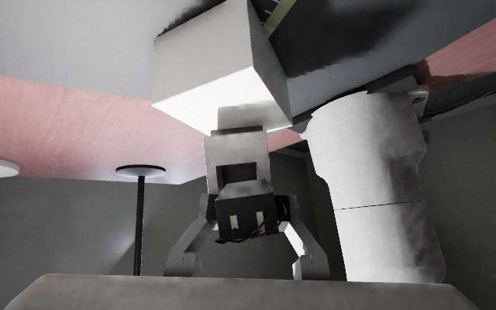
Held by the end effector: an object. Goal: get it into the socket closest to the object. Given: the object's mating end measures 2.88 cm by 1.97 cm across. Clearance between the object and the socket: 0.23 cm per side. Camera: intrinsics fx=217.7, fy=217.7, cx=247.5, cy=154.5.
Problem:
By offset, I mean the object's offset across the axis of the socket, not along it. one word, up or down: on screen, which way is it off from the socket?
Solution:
down

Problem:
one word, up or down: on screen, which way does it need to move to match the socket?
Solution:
up

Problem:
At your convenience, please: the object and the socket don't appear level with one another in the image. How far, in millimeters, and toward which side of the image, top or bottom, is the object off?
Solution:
Toward the bottom, 9.3 mm

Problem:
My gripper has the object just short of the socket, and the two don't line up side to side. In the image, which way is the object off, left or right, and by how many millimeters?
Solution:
Right, 8.2 mm

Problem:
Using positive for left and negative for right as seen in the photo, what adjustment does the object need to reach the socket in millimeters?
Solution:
+8.2 mm

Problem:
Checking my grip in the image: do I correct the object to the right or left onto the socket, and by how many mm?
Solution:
Left, 8.2 mm

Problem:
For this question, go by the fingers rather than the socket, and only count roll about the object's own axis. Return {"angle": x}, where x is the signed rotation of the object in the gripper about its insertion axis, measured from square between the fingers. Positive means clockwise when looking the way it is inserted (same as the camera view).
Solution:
{"angle": -9}

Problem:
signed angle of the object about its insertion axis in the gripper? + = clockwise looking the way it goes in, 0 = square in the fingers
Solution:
-9°

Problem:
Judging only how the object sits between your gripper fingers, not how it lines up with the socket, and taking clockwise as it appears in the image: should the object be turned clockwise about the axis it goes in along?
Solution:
Yes
